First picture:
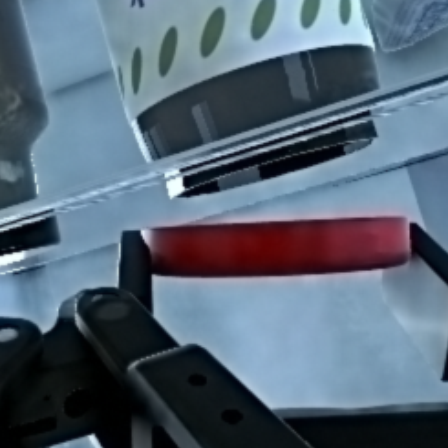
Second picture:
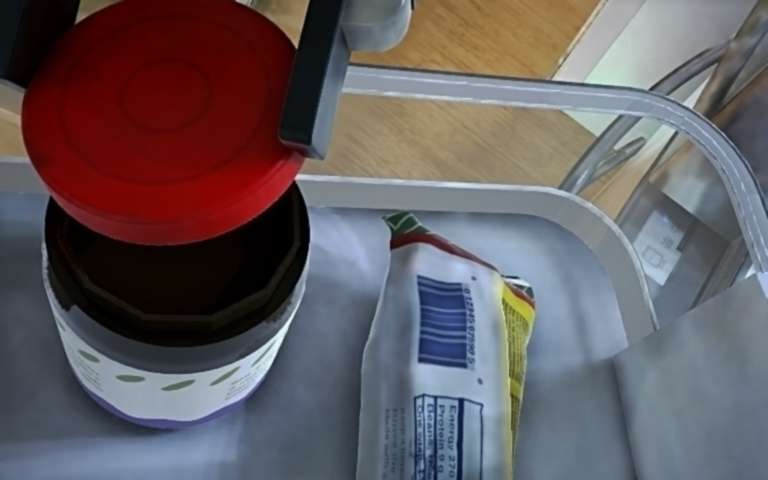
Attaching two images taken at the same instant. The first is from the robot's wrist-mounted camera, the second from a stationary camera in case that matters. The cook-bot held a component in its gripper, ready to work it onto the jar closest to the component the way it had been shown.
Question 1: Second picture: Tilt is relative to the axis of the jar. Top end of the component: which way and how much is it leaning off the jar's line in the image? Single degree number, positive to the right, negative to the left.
-12.0°

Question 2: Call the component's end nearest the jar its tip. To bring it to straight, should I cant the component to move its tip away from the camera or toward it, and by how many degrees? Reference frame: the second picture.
Tip away from the camera, 2.0°

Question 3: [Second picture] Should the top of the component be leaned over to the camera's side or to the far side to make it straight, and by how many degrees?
To the camera's side, 2.0 degrees.

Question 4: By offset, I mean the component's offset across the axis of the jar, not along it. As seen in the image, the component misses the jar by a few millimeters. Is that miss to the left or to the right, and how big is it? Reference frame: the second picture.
To the left, 2 mm

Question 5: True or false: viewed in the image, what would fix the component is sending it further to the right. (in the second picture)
True

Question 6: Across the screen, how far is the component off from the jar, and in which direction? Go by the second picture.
2 mm to the left

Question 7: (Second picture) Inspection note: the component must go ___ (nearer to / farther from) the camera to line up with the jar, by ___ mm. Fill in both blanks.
Nearer to, 16 mm
